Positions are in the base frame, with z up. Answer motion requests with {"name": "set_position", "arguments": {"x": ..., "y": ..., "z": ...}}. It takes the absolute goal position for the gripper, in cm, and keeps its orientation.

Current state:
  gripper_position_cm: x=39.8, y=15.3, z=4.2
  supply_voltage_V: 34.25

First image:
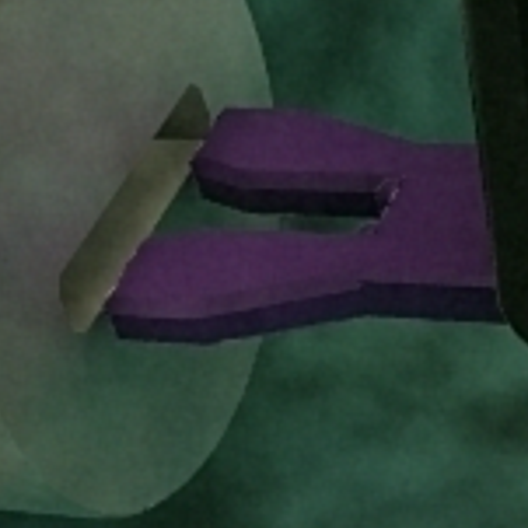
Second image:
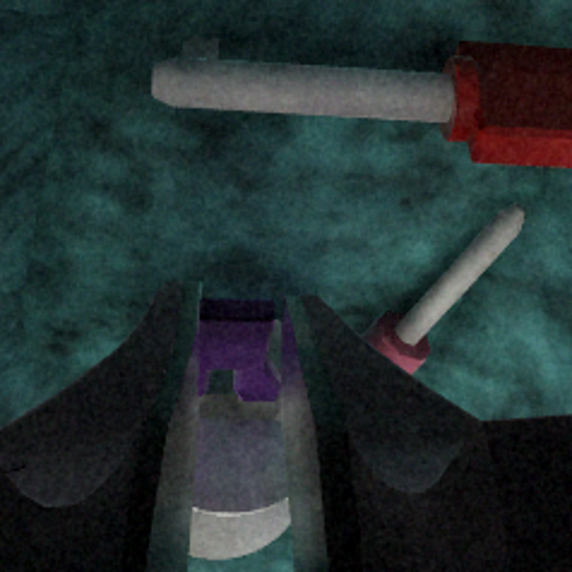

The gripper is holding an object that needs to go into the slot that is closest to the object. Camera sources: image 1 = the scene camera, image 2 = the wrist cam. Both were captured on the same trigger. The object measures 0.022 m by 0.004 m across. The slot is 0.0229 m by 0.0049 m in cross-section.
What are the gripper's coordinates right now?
x=39.8, y=15.3, z=4.2
